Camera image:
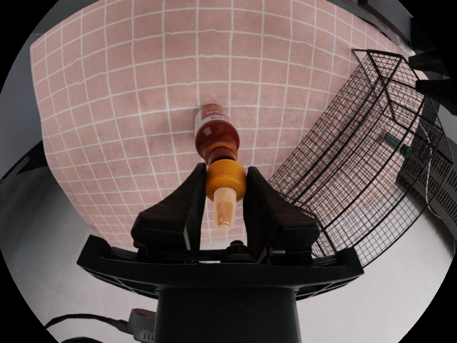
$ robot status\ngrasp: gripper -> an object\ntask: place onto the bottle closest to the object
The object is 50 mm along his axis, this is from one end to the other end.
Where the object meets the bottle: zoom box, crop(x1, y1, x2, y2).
crop(160, 120, 290, 250)
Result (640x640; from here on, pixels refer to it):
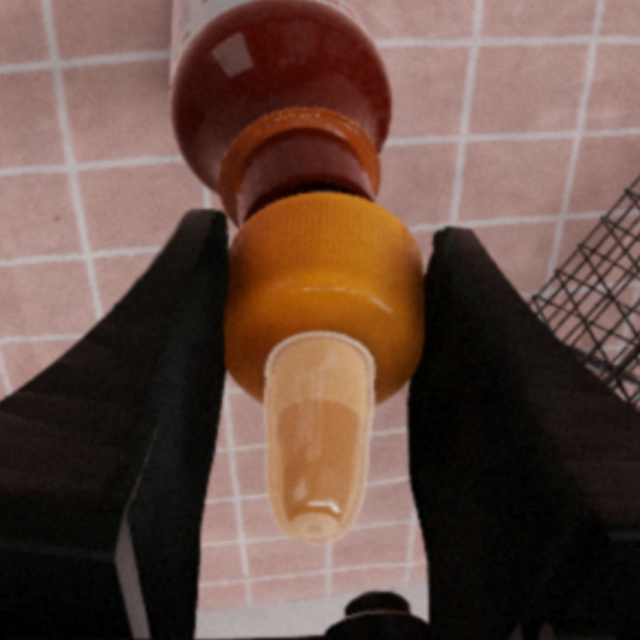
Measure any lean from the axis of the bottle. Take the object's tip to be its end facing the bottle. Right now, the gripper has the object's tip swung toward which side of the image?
Right
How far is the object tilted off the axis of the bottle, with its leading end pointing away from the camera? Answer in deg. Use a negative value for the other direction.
-1
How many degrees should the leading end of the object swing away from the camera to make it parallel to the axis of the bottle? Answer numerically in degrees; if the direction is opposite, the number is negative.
1
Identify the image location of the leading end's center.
(324, 271)
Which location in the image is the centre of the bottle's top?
(312, 234)
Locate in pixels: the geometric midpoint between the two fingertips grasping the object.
(324, 278)
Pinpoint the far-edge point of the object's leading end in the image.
(341, 340)
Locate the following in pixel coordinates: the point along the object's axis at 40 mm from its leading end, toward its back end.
(322, 473)
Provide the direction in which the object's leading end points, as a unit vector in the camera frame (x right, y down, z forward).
[-0.01, -0.62, 0.78]
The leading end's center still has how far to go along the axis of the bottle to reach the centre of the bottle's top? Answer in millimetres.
11.2 mm
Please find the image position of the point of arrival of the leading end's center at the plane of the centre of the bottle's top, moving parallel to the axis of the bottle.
(314, 233)
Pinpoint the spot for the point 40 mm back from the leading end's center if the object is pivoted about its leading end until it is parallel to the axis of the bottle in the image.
(371, 460)
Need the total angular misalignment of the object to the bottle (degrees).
9 degrees
